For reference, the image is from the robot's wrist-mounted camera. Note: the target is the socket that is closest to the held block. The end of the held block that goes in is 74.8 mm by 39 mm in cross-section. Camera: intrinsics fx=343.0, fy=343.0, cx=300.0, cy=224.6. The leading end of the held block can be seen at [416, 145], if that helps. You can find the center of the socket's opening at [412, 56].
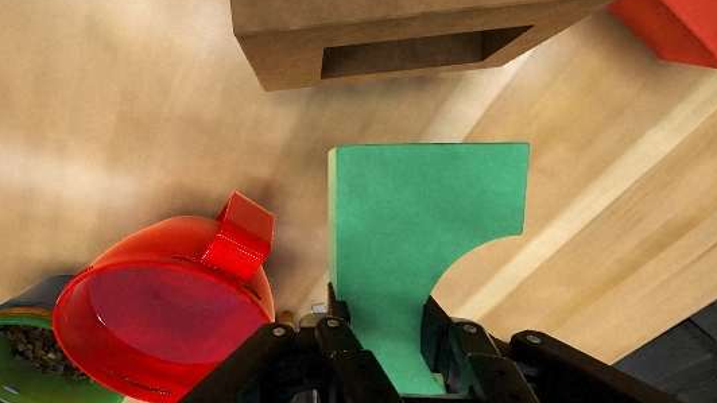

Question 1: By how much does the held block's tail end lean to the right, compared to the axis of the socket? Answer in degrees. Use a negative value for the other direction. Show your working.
Leading end at [416, 145]
50 mm back along its center line: [413, 257]
If it were straight, that would be at [422, 257]
The difference has a component of 9.1 px to the left
At about 2.31 px/mm, that's 9.1 / 2.31 = 3.9 mm
Its tail end leans asin(3.9 / 50) = 4° that way, so its leading end points to the right
Answer: -4
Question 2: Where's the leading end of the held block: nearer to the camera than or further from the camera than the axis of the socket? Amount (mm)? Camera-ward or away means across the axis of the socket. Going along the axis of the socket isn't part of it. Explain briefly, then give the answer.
Leading end at [416, 145], socket at [412, 56]
Gap along the axis ≈ 36.8 mm
Pushed straight in, it lands at [412, 57]
Its miss has a component of 1.3 px further from the camera
Scale that way ≈ 0.72 px/mm
Offset = 1.3 / 0.72 = 1.8 mm
Answer: further, 1.8 mm
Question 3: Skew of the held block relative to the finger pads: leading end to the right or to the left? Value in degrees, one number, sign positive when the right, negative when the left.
-2
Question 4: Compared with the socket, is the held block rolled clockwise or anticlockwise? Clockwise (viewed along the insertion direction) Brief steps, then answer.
Across its leading end, its midline runs from [331, 147] to [502, 144]
Matched to the socket, that would run from [331, 147] to [503, 144]
So it's rolled about 2° clockwise
Answer: clockwise
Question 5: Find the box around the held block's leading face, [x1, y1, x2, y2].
[328, 140, 531, 150]
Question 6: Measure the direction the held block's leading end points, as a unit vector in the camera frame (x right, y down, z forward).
[-0.02, -0.99, -0.15]
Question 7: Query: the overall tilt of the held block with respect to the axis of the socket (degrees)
5°
